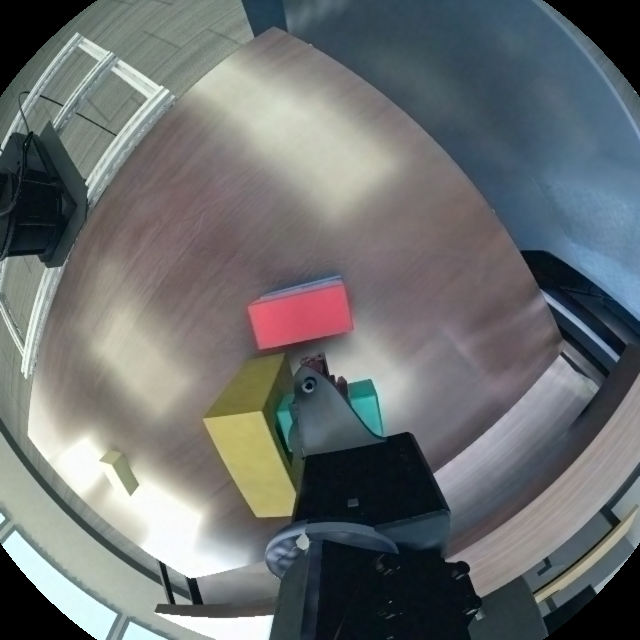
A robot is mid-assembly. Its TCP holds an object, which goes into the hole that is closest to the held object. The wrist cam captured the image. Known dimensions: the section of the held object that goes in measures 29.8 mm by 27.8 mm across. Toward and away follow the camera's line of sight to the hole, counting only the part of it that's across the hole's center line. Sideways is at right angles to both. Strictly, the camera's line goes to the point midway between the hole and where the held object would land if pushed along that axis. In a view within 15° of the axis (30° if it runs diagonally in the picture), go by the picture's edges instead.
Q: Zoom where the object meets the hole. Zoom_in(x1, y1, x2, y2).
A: zoom_in(260, 380, 410, 530)
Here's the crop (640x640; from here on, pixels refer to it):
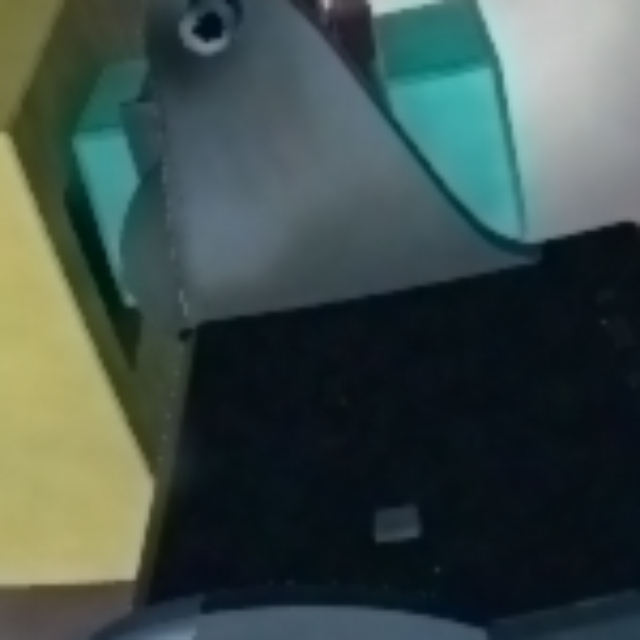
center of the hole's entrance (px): (113, 229)
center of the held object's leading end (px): (111, 182)
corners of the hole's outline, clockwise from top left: (96, 87), (153, 252), (133, 377), (62, 200)
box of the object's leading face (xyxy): [66, 62, 148, 310]
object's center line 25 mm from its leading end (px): (272, 156)
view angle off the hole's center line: 74.3 degrees
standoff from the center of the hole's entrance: 1.0 mm
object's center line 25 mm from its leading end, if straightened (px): (271, 154)
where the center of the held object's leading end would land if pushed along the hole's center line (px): (105, 183)
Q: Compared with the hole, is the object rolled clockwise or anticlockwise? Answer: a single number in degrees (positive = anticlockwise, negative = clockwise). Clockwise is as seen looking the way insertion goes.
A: -6.3
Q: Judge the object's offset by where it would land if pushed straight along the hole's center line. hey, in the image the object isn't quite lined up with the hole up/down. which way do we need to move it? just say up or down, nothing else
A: down
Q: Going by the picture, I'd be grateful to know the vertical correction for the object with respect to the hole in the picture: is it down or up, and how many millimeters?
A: Down, 7.3 mm
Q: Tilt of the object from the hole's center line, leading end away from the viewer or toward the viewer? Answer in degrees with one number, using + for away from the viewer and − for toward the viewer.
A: 0.1
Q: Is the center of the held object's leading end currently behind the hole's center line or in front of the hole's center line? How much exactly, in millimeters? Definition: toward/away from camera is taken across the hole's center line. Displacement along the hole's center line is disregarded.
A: Unclear from this view: probably between 2.0 mm in front and 9.0 mm behind. A closer look or another angle would help.
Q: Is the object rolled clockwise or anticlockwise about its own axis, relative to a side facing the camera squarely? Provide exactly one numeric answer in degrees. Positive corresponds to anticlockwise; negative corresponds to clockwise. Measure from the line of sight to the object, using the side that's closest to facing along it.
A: 25.7
